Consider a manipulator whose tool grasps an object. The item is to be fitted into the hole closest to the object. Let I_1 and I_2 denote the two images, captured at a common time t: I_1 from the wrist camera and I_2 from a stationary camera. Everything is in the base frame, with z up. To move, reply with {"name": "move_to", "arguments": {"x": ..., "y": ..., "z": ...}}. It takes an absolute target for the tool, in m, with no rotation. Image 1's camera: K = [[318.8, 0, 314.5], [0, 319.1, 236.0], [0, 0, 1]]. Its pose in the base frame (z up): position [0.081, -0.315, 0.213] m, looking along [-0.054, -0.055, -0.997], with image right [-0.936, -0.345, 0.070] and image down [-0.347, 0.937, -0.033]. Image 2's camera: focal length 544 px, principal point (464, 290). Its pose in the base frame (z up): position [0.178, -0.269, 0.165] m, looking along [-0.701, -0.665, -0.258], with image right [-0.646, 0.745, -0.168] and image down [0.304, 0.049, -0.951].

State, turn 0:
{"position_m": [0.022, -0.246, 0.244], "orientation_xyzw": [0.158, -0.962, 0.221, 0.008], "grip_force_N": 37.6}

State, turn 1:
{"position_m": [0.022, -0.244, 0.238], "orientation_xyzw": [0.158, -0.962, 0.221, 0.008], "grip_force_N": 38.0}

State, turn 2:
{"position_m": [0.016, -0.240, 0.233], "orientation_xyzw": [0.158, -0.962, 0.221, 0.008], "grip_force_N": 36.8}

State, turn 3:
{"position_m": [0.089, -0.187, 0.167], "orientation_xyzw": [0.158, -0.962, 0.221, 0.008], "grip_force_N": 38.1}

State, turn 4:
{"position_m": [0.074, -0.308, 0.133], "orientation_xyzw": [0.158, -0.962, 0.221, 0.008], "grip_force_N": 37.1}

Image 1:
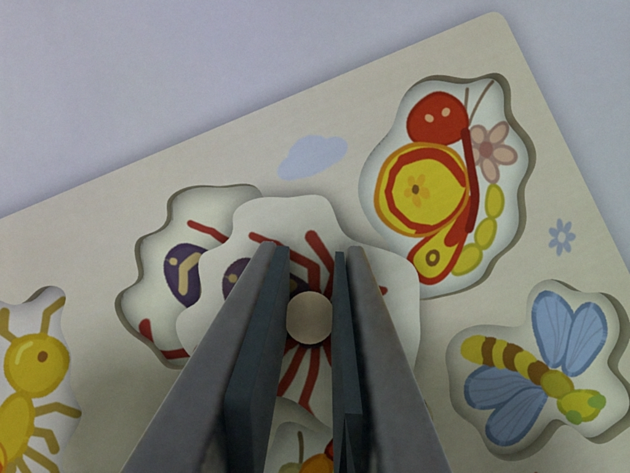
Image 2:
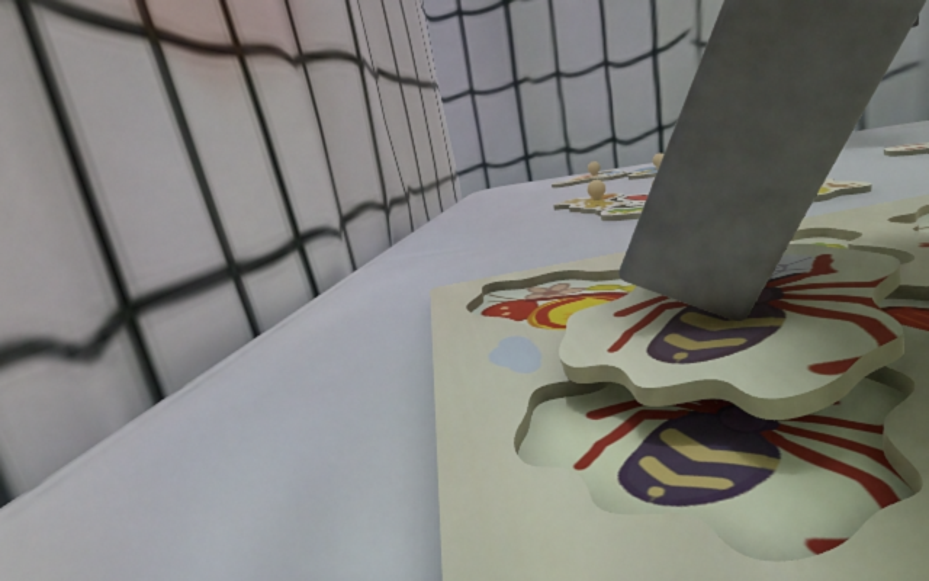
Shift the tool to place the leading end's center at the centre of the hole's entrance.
{"name": "move_to", "arguments": {"x": 0.094, "y": -0.305, "z": 0.125}}
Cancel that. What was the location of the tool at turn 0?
[0.022, -0.246, 0.244]
